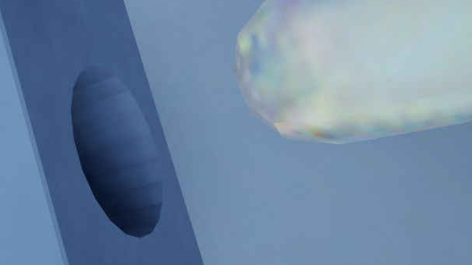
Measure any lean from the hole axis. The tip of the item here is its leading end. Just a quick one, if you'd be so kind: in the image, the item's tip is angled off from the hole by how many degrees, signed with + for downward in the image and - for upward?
+4.9°
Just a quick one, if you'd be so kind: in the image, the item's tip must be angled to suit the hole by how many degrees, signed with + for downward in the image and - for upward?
-4.9°
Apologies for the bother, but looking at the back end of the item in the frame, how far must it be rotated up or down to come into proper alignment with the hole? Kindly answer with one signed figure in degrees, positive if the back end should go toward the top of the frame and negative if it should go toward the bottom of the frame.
-4.9°
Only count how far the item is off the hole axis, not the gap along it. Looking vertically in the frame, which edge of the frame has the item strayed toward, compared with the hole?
The top edge
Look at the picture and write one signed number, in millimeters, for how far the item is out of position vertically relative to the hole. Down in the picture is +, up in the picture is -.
-3.2 mm
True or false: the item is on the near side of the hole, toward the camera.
False
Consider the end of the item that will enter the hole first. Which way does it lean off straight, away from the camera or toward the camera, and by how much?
Toward the camera, 6.0°
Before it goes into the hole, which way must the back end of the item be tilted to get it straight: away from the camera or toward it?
The back end must be tilted 6.0° toward the camera.
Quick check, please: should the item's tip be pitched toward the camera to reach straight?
No
